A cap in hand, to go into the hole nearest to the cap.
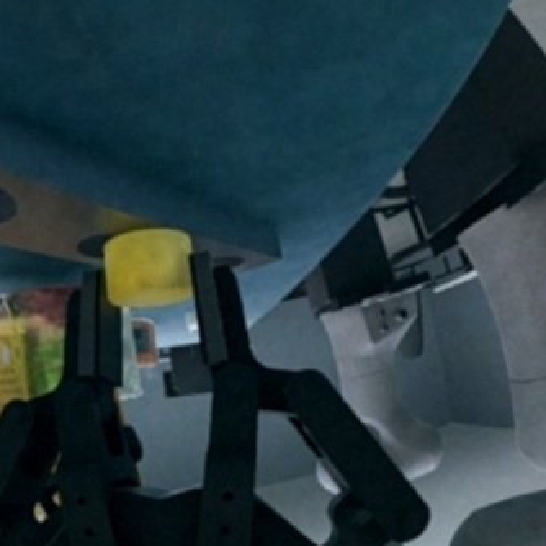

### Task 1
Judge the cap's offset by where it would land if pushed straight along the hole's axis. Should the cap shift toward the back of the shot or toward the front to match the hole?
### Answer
Toward the back
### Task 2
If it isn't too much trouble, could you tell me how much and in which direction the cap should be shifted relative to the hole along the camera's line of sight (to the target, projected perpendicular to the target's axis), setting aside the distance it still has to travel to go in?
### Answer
4 mm away from the camera
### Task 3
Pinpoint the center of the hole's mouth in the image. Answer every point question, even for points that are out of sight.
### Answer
[119, 246]
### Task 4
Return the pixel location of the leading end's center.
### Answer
[147, 244]
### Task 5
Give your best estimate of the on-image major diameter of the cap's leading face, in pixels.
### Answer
86 px
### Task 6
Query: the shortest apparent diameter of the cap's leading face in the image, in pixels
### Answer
28 px
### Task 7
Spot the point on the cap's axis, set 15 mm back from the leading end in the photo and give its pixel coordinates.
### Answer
[151, 286]
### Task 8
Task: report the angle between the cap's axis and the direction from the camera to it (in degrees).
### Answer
71 deg
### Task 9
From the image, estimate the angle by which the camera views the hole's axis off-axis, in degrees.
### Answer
72 deg
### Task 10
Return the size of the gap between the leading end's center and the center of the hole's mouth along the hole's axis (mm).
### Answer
1 mm
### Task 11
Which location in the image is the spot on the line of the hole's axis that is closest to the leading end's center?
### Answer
[120, 250]
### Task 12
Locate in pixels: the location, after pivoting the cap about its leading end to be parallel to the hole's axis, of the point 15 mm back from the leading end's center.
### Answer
[151, 286]
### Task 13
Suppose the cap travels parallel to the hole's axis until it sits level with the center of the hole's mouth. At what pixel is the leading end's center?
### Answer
[146, 240]
